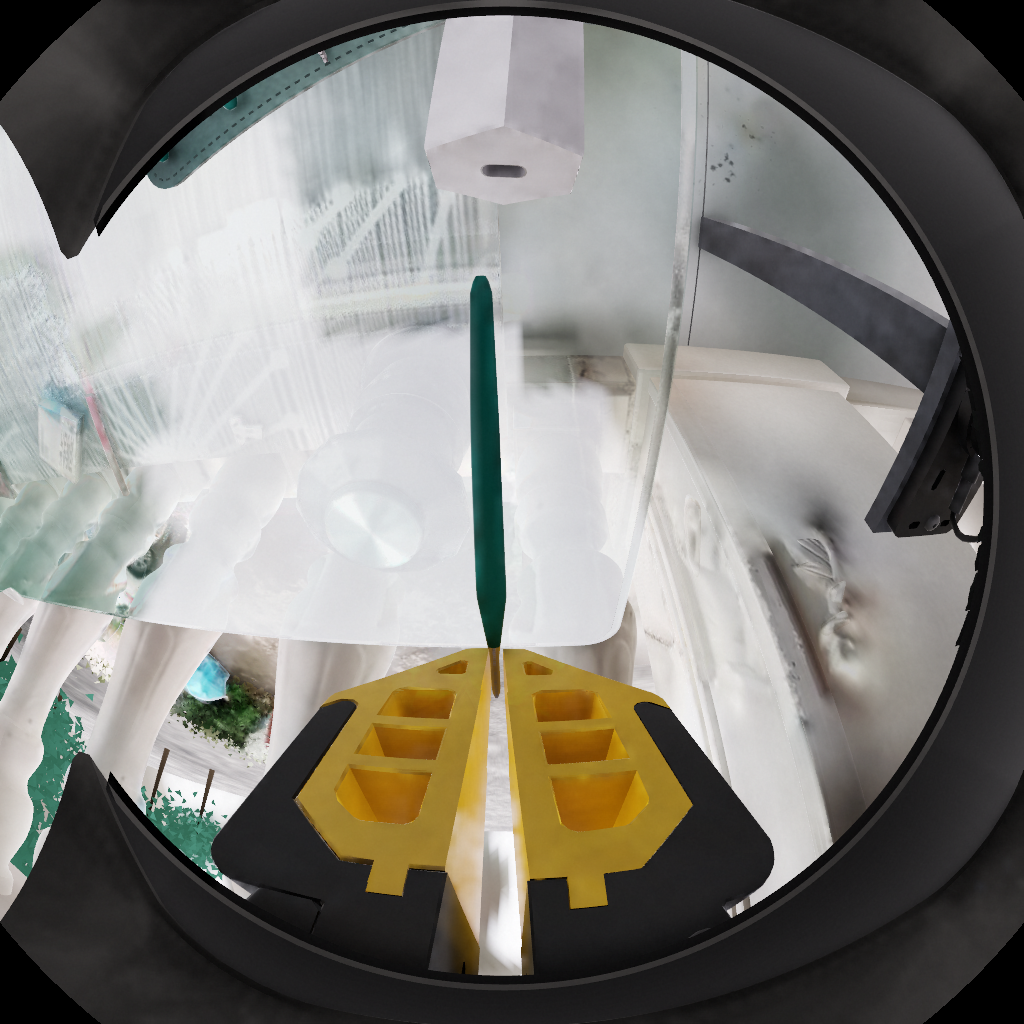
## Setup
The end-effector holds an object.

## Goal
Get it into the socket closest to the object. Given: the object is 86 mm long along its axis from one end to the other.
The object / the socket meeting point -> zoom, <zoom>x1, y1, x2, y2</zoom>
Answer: <zoom>290, 110, 680, 500</zoom>
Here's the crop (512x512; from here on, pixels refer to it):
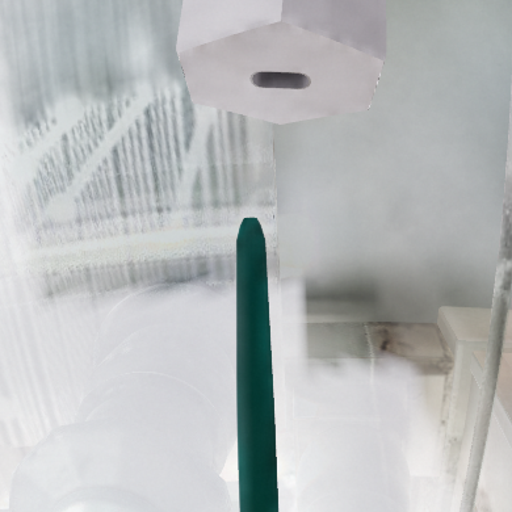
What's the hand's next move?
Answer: Tilt the object's tail end 5° left and 6° towards the camera, pivoting on its leading end. Shift the object 2.6 mm right and 4.7 mm towards the camera. Then slide it straight in.
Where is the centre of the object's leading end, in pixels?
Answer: (250, 218)
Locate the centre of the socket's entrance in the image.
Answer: (280, 80)
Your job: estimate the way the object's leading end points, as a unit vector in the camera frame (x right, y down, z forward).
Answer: [-0.03, -0.94, -0.33]
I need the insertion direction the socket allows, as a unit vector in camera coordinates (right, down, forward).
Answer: [0.05, -0.97, -0.22]
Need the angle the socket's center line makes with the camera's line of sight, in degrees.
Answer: 60
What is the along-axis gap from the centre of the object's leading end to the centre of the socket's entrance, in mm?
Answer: 18.5
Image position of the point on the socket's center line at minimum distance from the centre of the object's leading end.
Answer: (272, 208)
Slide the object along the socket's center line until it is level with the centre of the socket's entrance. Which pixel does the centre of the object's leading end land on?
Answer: (259, 95)
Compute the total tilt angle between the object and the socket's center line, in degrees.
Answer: 8
